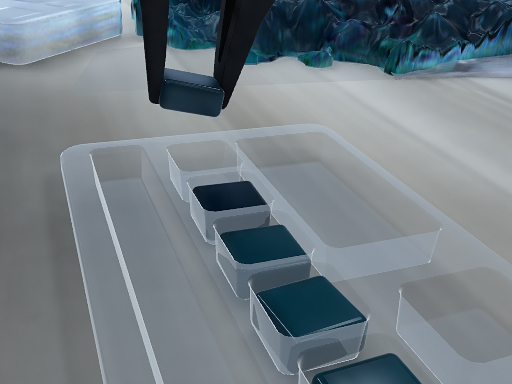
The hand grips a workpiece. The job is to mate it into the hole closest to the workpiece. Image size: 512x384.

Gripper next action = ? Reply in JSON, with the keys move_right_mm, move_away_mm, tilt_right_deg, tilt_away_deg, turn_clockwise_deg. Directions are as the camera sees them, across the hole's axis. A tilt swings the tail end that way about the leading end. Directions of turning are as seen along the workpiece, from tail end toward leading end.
{"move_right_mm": 6.1, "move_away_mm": -3.9, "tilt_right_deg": -11, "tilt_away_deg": -5, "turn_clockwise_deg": -9}
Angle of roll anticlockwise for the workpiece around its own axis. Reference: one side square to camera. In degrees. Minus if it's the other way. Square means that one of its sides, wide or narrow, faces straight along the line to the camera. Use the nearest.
9.5
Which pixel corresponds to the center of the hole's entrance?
(204, 154)
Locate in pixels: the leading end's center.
(186, 106)
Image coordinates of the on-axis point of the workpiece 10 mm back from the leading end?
(191, 77)
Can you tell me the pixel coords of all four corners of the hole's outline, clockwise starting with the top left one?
(164, 145), (223, 139), (245, 164), (181, 172)
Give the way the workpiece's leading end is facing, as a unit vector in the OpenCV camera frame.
[-0.23, 0.90, 0.36]
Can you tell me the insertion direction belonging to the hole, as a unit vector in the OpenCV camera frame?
[-0.05, 0.89, 0.46]
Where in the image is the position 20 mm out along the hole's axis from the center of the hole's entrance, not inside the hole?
(204, 99)
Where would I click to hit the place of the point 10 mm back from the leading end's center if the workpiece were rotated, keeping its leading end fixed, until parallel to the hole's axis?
(186, 77)
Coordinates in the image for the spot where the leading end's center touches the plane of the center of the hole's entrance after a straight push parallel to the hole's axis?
(186, 150)
